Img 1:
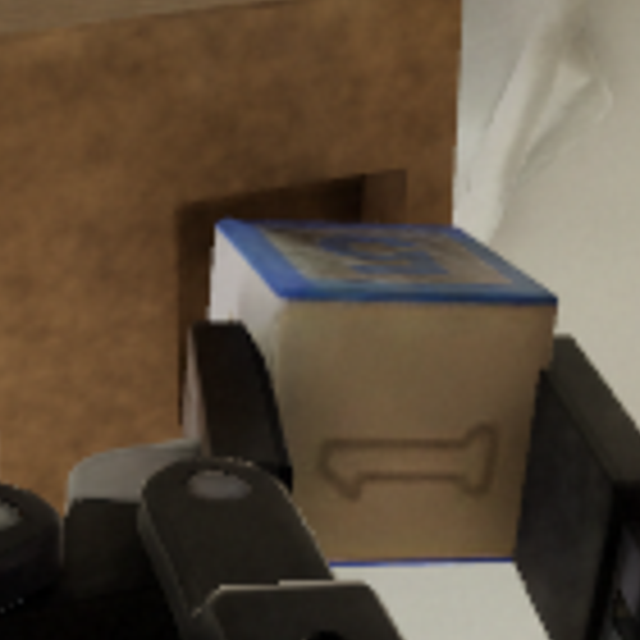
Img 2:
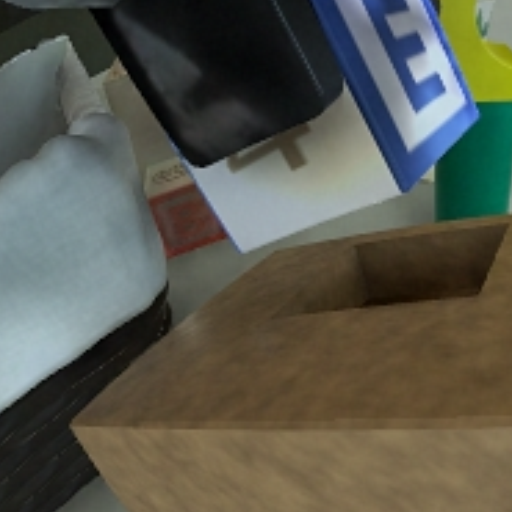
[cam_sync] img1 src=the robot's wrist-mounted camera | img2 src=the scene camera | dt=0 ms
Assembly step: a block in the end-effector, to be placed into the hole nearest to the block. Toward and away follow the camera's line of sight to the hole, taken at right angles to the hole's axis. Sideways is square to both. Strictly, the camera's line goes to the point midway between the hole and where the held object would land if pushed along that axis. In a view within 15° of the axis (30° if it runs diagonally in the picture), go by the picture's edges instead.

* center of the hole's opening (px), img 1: (293, 299)
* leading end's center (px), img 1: (328, 343)
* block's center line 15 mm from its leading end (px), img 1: (365, 386)
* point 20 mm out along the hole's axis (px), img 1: (362, 372)
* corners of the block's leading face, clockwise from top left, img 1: (215, 216), (460, 224), (430, 460), (194, 461)
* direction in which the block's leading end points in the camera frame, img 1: [-0.09, -0.30, 0.95]
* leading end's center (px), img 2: (363, 178)
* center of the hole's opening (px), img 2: (399, 263)
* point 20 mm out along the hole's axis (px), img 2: (370, 140)
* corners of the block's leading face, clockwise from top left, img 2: (239, 256), (336, 170), (482, 117), (410, 193)
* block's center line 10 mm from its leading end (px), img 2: (332, 120)
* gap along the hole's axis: 15 mm
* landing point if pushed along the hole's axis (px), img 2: (386, 269)
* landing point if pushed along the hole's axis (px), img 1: (278, 291)

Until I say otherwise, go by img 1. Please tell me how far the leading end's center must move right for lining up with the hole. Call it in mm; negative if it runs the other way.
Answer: 1

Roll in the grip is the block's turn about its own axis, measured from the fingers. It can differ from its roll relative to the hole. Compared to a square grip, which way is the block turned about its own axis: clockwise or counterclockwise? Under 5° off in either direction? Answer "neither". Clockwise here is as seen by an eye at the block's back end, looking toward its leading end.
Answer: neither

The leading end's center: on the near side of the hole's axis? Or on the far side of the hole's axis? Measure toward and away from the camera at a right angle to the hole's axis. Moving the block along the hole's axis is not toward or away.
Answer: near side

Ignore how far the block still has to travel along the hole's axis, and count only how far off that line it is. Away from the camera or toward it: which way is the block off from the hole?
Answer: toward

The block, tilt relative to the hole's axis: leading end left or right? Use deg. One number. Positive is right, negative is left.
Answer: 0.6

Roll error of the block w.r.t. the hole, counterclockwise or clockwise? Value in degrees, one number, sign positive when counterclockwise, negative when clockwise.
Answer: -8.1

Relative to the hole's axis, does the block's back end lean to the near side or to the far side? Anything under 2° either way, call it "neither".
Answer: near side

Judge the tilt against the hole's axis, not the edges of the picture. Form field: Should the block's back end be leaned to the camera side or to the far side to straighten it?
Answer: The back end should be leaned 13.8° to the far side.
